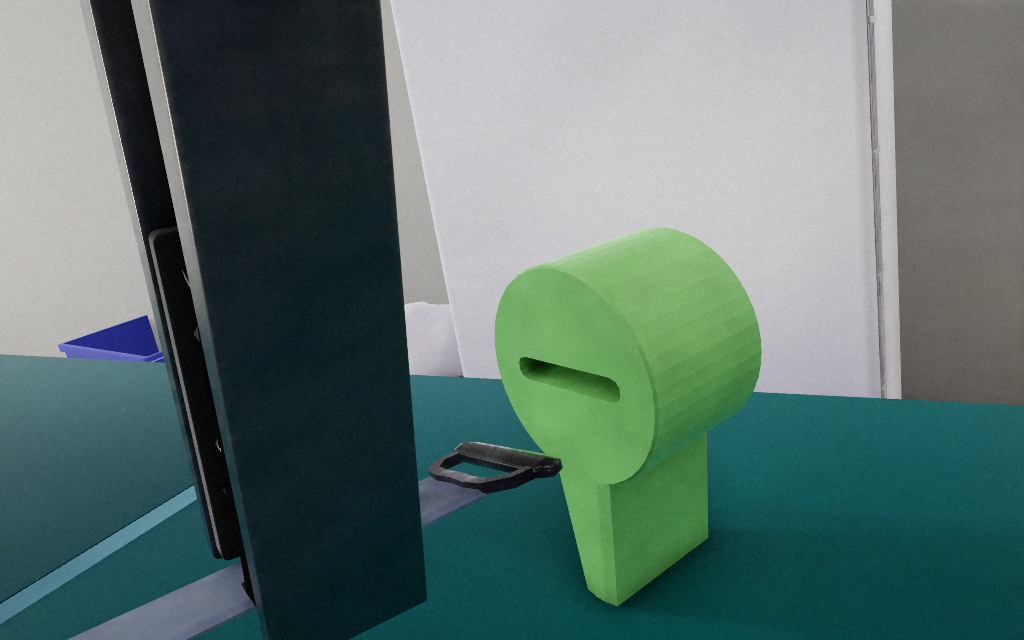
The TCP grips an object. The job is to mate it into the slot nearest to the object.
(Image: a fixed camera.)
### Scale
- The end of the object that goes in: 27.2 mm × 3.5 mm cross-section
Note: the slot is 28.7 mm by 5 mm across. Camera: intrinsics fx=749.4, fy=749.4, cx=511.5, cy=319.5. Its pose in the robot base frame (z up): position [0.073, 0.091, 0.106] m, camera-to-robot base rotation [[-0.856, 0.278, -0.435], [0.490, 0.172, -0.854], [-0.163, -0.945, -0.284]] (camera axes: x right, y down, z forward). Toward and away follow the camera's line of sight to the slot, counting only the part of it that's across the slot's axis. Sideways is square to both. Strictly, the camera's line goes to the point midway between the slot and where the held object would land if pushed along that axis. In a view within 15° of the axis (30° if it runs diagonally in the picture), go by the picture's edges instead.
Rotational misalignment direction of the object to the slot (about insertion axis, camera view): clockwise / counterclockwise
counterclockwise

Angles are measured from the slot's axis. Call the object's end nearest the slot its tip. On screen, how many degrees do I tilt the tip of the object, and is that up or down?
2°, up

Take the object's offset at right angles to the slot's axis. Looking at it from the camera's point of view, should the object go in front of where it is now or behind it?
behind

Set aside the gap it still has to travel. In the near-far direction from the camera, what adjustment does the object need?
Move it farther from the camera.

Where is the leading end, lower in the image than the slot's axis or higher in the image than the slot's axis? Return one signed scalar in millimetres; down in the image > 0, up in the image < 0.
8

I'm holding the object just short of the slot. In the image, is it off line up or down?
down

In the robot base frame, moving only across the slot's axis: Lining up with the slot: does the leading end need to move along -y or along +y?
-y

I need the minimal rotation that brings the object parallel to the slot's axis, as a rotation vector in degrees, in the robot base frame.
[0, 1, 2]

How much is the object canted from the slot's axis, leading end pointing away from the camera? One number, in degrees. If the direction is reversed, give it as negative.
-1

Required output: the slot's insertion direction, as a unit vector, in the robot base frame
[-0.99, -0.16, 0.00]
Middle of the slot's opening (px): (566, 378)
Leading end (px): (515, 453)
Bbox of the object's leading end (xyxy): [471, 438, 567, 470]
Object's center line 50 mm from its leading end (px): (202, 605)
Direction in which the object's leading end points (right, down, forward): [0.79, -0.28, 0.55]
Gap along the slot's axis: 25 mm
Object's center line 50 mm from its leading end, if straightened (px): (208, 615)
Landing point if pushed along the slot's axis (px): (619, 397)
